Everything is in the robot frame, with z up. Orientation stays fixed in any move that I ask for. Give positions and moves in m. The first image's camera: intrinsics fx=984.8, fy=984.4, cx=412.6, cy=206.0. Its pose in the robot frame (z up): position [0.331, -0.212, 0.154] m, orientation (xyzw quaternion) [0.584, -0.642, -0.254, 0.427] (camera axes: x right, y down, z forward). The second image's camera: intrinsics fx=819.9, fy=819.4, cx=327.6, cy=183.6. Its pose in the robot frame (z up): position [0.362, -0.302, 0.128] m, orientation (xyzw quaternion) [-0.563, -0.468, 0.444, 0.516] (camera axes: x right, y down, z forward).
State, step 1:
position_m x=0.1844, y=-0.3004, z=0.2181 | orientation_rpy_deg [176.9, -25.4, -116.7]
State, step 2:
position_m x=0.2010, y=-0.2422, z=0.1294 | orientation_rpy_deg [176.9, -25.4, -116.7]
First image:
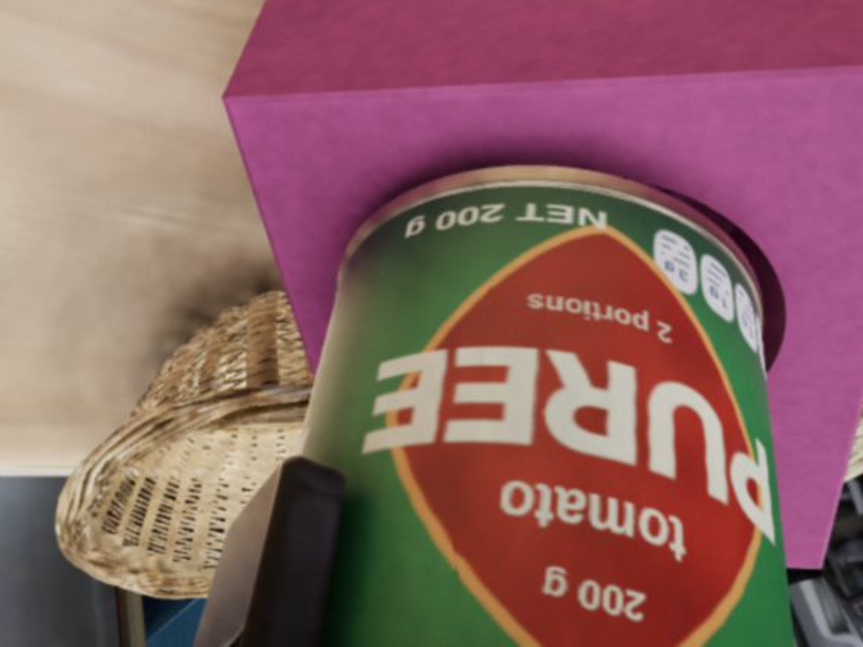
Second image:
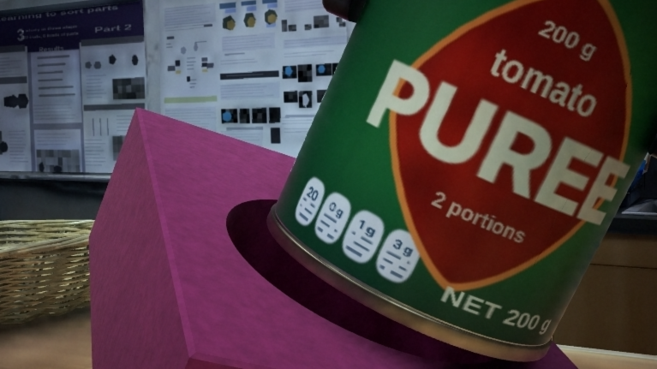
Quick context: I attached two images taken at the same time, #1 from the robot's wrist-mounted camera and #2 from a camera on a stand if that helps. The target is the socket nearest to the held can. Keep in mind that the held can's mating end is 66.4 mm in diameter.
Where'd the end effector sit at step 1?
x=0.1844, y=-0.3004, z=0.2181

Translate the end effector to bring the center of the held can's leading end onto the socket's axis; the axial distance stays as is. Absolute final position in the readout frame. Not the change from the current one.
x=0.1927, y=-0.2466, z=0.1337
